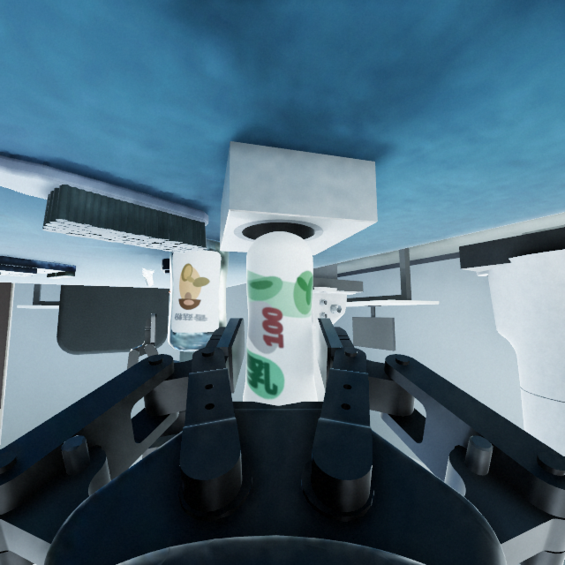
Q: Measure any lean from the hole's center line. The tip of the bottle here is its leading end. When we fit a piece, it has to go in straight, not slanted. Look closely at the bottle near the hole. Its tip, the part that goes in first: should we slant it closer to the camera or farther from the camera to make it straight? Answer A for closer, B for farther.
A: A

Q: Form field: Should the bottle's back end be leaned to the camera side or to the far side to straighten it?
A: The back end should be leaned 8° to the far side.
